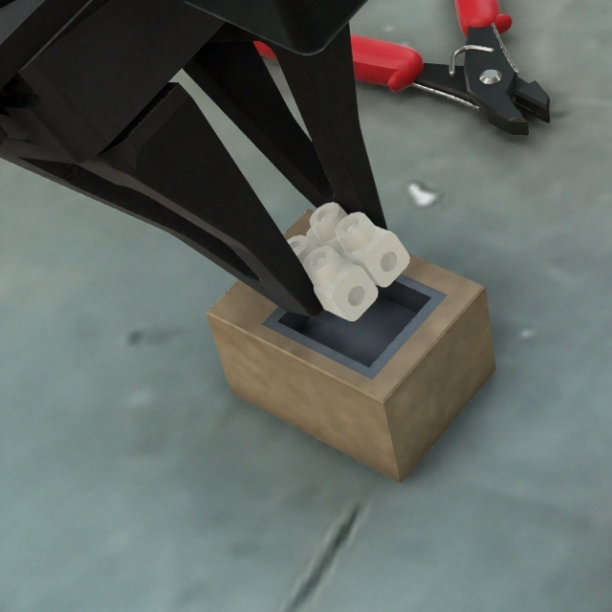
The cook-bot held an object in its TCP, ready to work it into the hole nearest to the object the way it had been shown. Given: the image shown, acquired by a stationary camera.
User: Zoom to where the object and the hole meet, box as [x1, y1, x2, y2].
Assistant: [240, 170, 490, 420]
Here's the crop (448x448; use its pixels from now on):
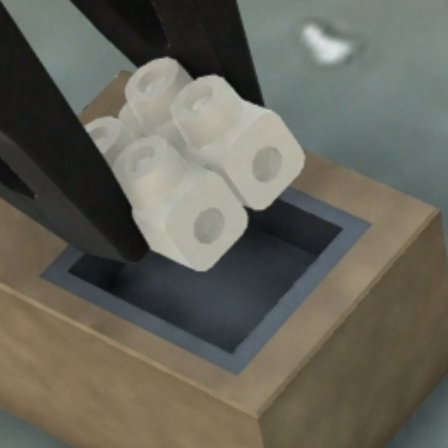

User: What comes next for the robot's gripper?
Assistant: Tilt the object's top 19 degrees right and 10 degrees towards the camera, pivoting on its bottom. Turn it 10 degrees counterclockwise, as seen from its top. Then guide it straight in.

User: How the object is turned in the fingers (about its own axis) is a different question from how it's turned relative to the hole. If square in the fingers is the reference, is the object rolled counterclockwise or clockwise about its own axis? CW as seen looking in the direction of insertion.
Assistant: Clockwise

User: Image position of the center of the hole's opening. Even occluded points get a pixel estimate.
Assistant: (204, 250)

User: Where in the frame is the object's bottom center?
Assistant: (202, 196)

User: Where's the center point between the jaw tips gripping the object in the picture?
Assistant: (178, 186)

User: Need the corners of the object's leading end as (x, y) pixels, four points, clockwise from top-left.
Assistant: (202, 119), (309, 162), (201, 277), (98, 229)

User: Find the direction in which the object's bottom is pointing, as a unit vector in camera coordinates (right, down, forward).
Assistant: [0.50, 0.66, 0.56]

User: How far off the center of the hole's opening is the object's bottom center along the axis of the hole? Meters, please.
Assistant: 0.0088 m

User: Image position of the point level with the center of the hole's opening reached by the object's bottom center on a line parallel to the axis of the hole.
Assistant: (211, 242)

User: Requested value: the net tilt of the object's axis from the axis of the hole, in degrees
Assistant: 22
